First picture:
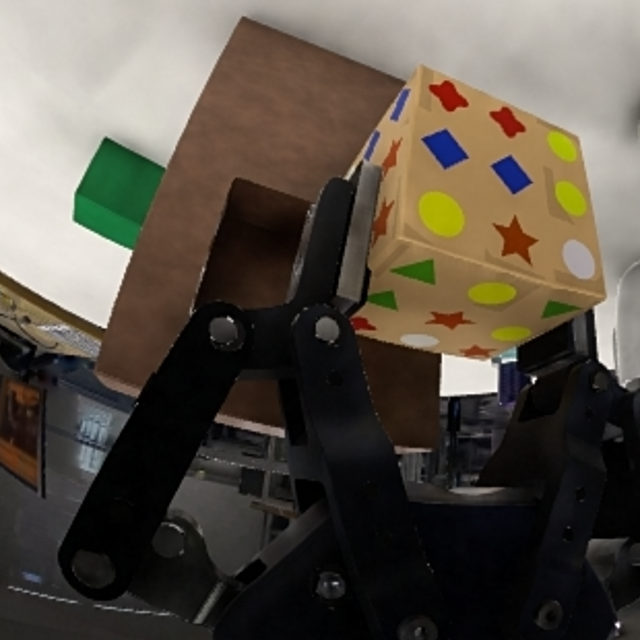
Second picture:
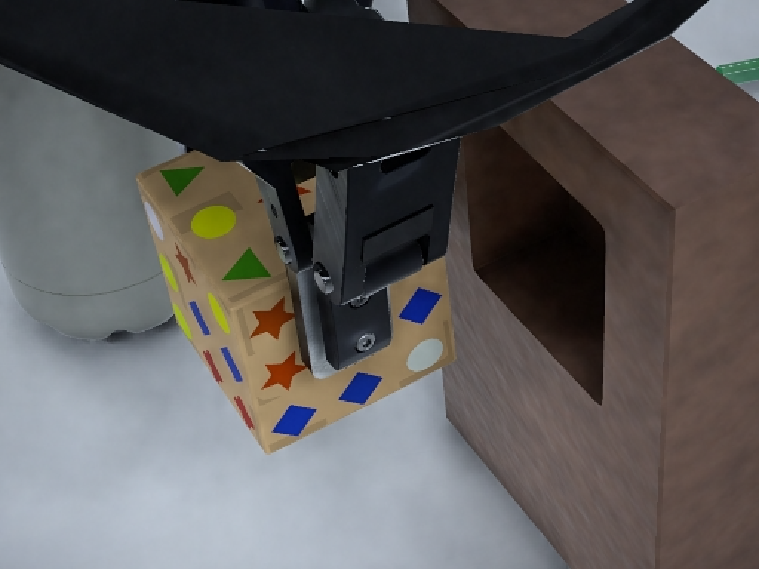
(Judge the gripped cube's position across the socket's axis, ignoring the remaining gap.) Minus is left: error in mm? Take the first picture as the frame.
31.3 mm

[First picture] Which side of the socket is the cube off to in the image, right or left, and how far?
Right, 31.3 mm

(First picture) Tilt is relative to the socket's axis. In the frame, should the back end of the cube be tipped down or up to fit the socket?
down

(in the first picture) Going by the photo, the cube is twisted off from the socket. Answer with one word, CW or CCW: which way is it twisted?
CW
